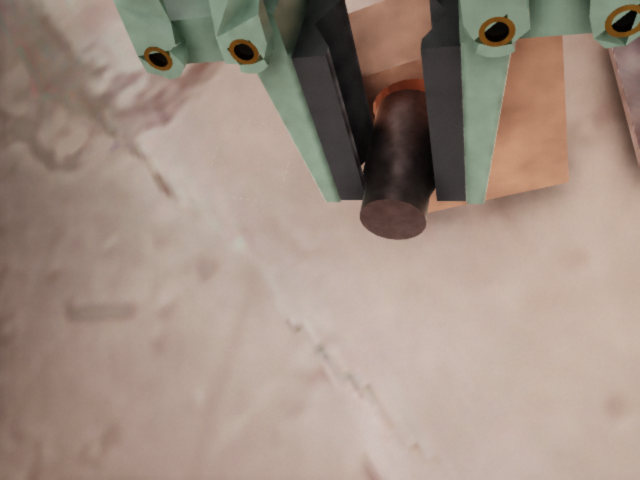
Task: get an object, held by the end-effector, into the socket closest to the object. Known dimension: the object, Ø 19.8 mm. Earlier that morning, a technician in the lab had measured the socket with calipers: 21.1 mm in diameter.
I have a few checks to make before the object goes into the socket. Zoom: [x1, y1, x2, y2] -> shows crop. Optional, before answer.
[310, 50, 550, 290]
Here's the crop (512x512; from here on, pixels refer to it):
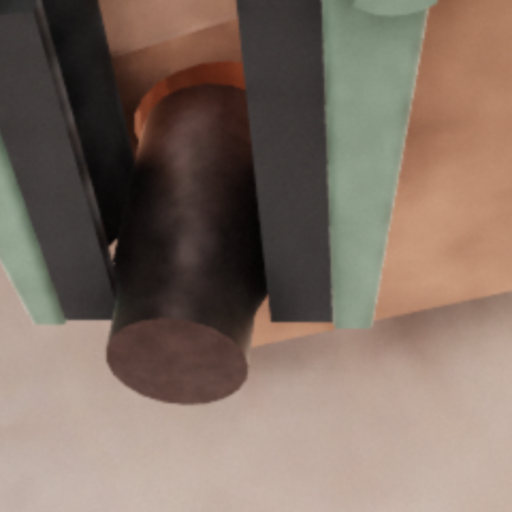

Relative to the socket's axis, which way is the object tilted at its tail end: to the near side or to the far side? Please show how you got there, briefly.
If it were straight, the object would be seen about 50° from end-on
It's seen about 43° from end-on
Its tail end leans 50 - 43 = 7° to the near side, so its leading end points to the far side
So: near side

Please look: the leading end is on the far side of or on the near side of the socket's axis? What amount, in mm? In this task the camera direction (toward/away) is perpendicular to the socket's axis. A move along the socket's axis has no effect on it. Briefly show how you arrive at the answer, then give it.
Leading end at [214, 141], socket at [211, 118]
Gap along the axis ≈ 3.7 mm
Pushed straight in, it lands at [212, 120]
Its miss has a component of 2.8 px to the far side
Scale that way ≈ 4.89 px/mm
Offset = 2.8 / 4.89 = 0.6 mm
So: far side, 0.6 mm

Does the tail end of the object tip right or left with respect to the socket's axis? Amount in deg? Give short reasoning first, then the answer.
Leading end at [214, 141]
30 mm back along its center line: [185, 311]
If it were straight, that would be at [236, 329]
The difference has a component of 48.1 px left
At about 8.23 px/mm, that's 48.1 / 8.23 = 5.8 mm
Its tail end leans asin(5.8 / 30) = 11° that way, so its leading end points right
So: left, 11°
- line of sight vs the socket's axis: 49°
